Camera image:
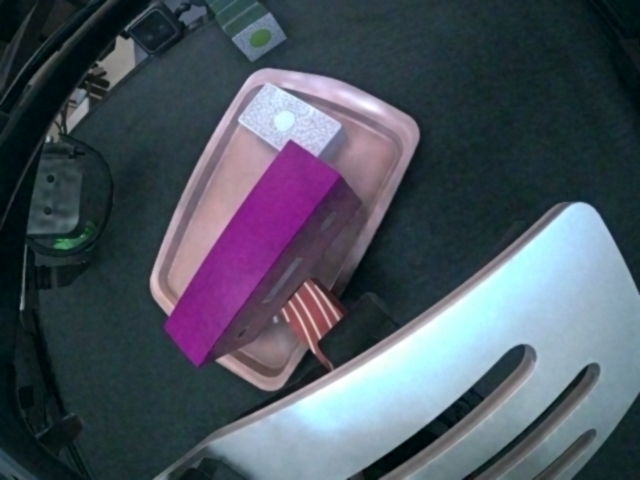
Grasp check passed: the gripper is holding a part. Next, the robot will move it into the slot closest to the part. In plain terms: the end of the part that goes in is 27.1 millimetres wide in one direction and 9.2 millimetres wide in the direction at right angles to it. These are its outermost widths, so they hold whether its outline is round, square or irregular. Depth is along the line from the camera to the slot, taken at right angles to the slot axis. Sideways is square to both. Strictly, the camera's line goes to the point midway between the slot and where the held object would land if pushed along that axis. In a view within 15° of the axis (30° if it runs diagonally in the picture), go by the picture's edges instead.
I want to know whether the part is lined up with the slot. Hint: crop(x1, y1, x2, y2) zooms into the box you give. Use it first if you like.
crop(240, 230, 350, 340)
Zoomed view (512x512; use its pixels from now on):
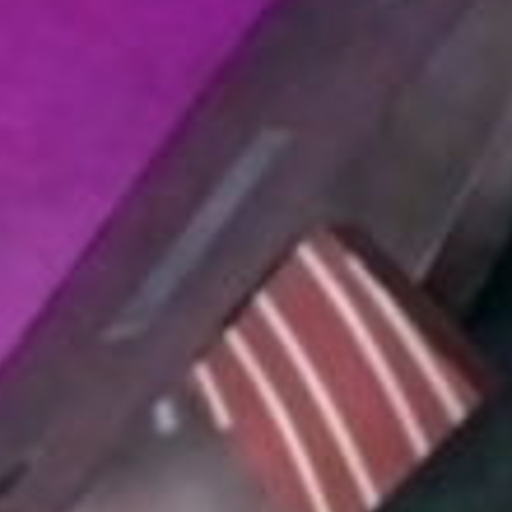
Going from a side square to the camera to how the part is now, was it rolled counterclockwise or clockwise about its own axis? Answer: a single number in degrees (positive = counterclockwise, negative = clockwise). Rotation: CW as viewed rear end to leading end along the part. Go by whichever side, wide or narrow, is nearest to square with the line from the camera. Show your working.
Across its leading end, its midline runs from (201, 375) to (339, 219)
Square to the camera, that would run from (180, 374) to (355, 226)
So it's rolled about 26° counterclockwise
Answer: +26
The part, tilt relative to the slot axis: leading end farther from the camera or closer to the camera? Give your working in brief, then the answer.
If it were straight, the part would be seen about 79° from end-on
It's seen about 72° from end-on
Its rear end leans 79 - 72 = 7° closer to the camera, so its leading end points farther from the camera
Answer: farther
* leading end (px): (268, 300)
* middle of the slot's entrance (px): (197, 236)
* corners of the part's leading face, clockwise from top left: (320, 220), (357, 218), (221, 371), (180, 380)
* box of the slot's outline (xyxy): [114, 146, 281, 327]
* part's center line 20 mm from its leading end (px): (377, 426)
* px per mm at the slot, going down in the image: 8.3
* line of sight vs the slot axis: 75°
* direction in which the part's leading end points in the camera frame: [-0.64, -0.66, 0.38]
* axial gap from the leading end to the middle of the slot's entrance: 11.4 mm
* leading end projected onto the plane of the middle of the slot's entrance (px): (198, 237)
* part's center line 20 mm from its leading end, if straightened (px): (395, 412)
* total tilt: 10°
